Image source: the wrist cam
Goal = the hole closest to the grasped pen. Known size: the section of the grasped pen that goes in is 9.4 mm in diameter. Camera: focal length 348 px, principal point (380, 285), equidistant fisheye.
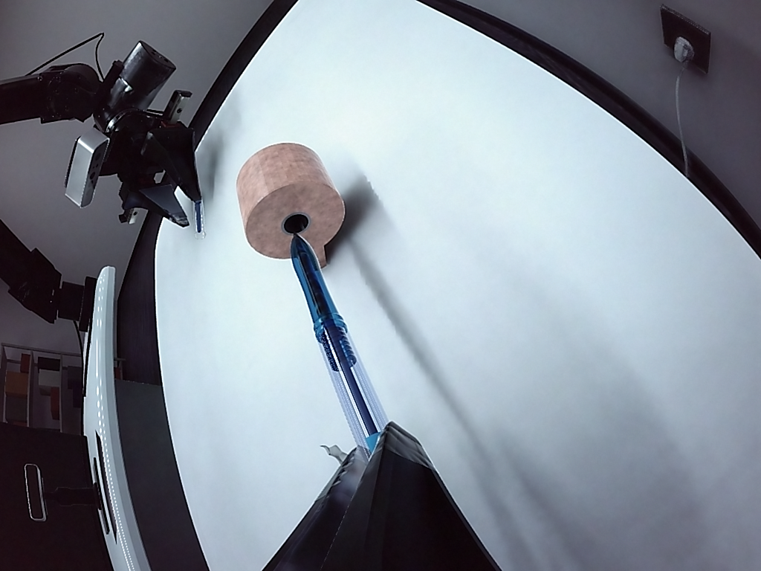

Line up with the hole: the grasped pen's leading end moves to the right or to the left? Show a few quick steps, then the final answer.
Leading end at (294, 231), hole at (296, 224)
Gap along the axis ≈ 2.0 mm
Pushed straight in, it lands at (293, 228)
Its miss has a component of 4.5 px to the left
Scale that way ≈ 2.35 px/mm
Offset = 4.5 / 2.35 = 1.9 mm
=> right
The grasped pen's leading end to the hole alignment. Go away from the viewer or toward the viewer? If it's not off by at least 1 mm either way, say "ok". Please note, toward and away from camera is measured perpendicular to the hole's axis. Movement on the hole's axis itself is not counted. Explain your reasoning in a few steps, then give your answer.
Leading end at (294, 231), hole at (296, 224)
Gap along the axis ≈ 2.0 mm
Pushed straight in, it lands at (293, 228)
Its miss has a component of 3.2 px away from the viewer
Scale that way ≈ 1.65 px/mm
Offset = 3.2 / 1.65 = 1.9 mm
=> toward
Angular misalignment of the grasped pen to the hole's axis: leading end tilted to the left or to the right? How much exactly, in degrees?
0°
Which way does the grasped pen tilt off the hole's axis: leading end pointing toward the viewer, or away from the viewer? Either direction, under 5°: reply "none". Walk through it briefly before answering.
If it were straight, the grasped pen would be seen about 46° from end-on
It's seen about 37° from end-on
Its tail end leans 46 - 37 = 9° toward the viewer, so its leading end points away from the viewer
=> away
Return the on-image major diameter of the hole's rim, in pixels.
26 px
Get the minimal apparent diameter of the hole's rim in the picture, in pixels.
18 px
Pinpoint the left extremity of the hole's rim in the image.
(284, 228)
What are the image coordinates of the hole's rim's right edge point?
(308, 219)
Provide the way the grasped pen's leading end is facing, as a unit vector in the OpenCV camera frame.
[-0.38, -0.67, 0.63]
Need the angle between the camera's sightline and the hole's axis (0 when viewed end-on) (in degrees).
45°
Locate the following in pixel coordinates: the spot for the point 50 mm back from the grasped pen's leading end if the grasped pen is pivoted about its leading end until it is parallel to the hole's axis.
(332, 331)
